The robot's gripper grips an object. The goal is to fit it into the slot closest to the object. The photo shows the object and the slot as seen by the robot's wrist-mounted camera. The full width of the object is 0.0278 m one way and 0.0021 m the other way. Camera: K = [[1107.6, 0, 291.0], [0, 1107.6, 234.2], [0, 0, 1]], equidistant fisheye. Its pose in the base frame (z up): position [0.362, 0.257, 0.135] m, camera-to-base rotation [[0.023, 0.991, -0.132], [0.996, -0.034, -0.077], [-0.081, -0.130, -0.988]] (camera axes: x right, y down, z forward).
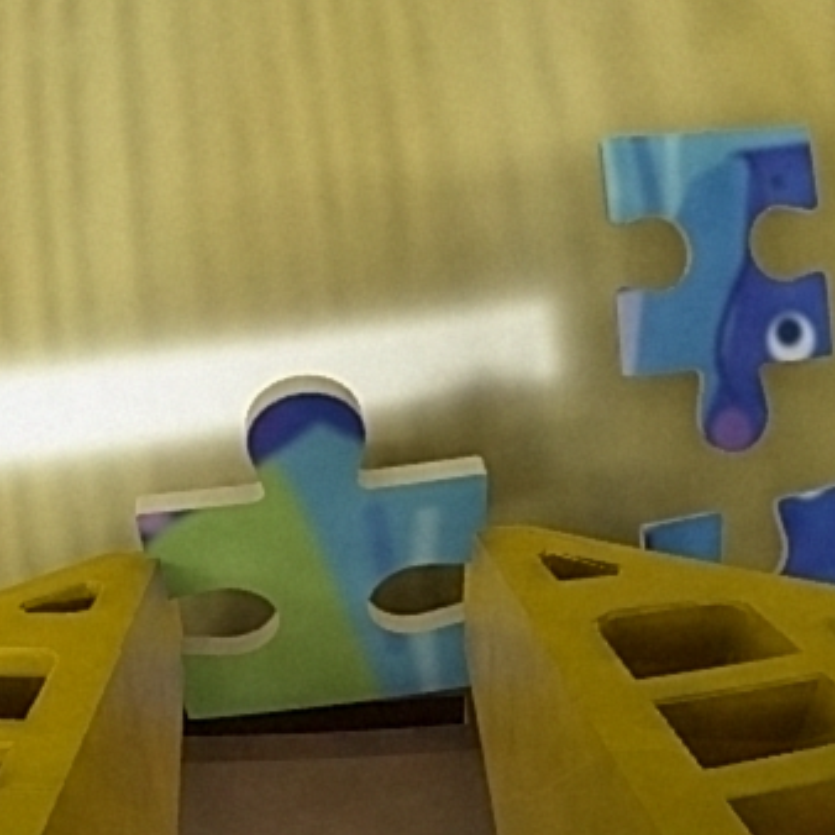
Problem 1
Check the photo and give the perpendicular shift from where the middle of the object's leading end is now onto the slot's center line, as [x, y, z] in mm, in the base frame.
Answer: [0.1, -1.7, 0.1]
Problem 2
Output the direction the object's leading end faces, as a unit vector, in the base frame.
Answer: [0.77, 0.01, -0.63]
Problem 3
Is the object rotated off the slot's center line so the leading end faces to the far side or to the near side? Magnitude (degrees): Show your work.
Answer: If it were straight, the object would be seen about 40° from end-on
It's seen about 34° from end-on
Its back end leans 40 - 34 = 6° to the near side, so its leading end points to the far side
=> 6° to the far side
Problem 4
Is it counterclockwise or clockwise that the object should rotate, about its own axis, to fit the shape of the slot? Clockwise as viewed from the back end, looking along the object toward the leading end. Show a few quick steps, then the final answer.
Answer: Across its leading end, its midline runs from (188, 710) to (473, 676)
Matched to the slot, that would run from (189, 699) to (475, 687)
So it's rolled about 6° counterclockwise
=> clockwise
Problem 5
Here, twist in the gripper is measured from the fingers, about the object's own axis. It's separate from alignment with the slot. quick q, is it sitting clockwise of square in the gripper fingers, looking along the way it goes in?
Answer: no
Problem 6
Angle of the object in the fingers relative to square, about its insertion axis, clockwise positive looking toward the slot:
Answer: -3°
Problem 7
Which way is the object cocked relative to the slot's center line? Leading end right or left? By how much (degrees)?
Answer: 0°
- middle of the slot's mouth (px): (316, 718)
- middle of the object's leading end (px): (331, 696)
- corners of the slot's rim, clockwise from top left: (171, 708), (464, 695), (468, 723), (167, 736)
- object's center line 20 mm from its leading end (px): (318, 563)
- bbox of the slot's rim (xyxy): [167, 695, 468, 736]
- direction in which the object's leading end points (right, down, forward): [0.08, 0.85, 0.52]
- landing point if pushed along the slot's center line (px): (333, 716)
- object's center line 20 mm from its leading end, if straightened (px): (315, 547)
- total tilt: 6°
